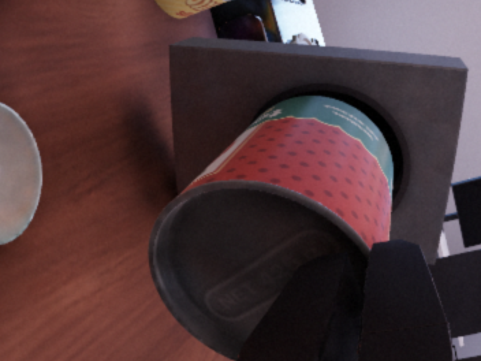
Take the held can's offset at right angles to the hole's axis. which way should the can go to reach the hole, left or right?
right
